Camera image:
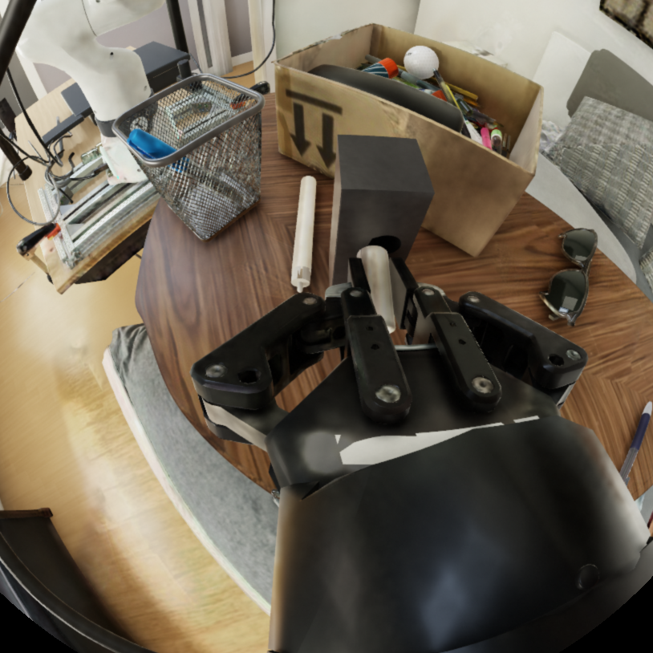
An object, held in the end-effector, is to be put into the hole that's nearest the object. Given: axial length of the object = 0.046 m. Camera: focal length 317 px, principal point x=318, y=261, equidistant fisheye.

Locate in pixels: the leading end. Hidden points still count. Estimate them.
x=371, y=252

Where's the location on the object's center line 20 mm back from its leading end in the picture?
x=374, y=284

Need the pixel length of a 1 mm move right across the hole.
1.8

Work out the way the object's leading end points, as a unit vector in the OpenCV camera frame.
[0.00, -0.86, 0.51]

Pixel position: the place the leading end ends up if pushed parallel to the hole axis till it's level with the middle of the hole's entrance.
x=371, y=251

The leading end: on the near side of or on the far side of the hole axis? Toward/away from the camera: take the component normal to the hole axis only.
far side

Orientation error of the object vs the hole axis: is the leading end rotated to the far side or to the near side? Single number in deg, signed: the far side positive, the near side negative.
-1
